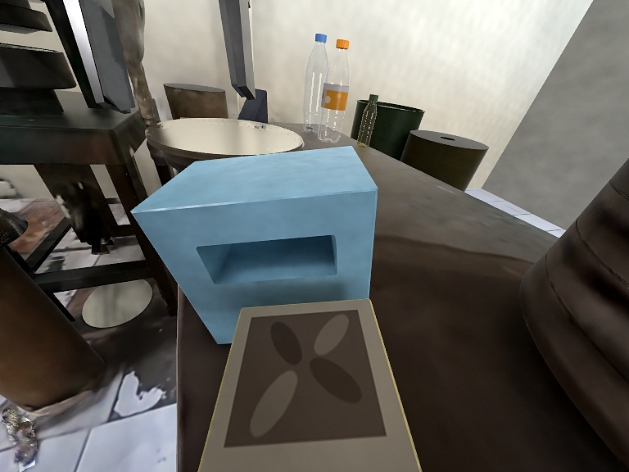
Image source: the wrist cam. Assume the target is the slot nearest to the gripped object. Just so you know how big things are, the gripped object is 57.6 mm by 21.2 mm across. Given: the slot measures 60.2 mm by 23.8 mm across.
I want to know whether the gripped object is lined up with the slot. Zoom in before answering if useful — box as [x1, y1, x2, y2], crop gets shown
[150, 100, 490, 440]
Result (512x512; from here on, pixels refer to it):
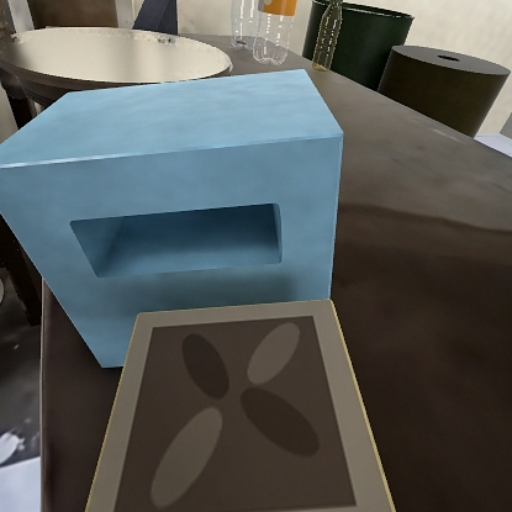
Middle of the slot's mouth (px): (181, 243)
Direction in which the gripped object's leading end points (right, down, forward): [-0.04, -0.59, 0.81]
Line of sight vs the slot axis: 43°
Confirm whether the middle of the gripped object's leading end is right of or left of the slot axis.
Right
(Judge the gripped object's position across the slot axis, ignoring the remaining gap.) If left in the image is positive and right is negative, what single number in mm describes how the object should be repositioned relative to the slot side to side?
+19.0 mm
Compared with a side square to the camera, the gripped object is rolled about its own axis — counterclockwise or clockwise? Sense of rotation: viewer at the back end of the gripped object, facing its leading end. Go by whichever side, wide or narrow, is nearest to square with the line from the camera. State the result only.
Counterclockwise
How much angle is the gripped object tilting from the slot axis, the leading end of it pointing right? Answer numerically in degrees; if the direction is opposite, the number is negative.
-1
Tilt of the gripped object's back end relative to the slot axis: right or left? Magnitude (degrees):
1° right
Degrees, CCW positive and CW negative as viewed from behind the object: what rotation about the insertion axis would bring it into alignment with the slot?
2°
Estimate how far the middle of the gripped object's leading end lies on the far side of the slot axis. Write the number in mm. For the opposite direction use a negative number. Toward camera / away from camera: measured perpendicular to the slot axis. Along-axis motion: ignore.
20.6
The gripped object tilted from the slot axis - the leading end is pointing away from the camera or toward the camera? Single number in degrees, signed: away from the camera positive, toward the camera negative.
0
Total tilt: 1°
